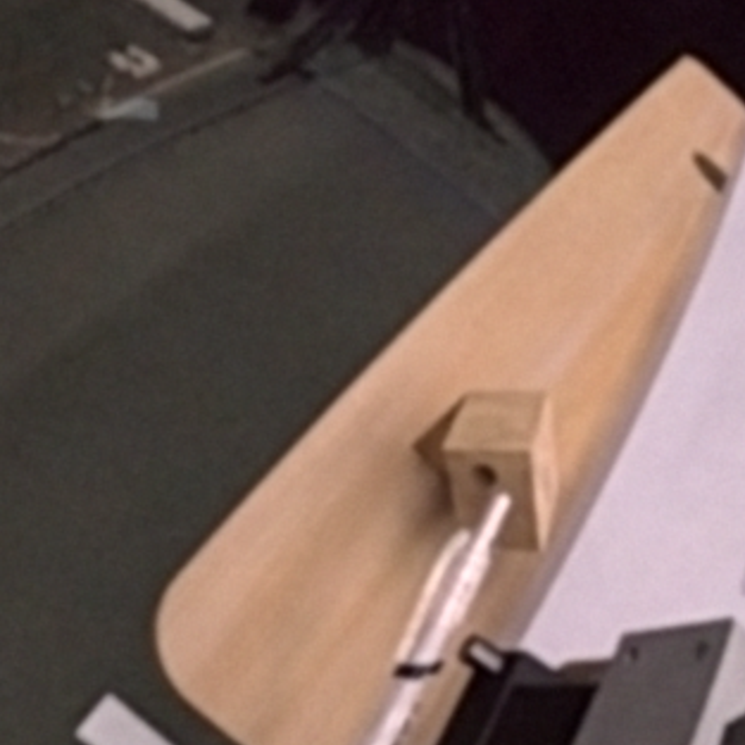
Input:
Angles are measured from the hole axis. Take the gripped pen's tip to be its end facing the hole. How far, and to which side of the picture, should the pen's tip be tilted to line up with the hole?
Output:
6° to the left
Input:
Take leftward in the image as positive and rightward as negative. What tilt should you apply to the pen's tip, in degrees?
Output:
6°
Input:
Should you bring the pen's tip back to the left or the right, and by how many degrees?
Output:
The left, 6°
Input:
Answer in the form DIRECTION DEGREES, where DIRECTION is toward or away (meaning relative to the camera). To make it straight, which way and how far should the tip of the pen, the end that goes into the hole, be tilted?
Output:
away 24
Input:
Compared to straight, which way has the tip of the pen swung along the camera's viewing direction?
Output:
Toward the camera
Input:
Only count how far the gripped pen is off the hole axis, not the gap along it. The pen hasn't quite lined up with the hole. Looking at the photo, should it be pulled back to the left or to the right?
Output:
It should be pulled back to the left.
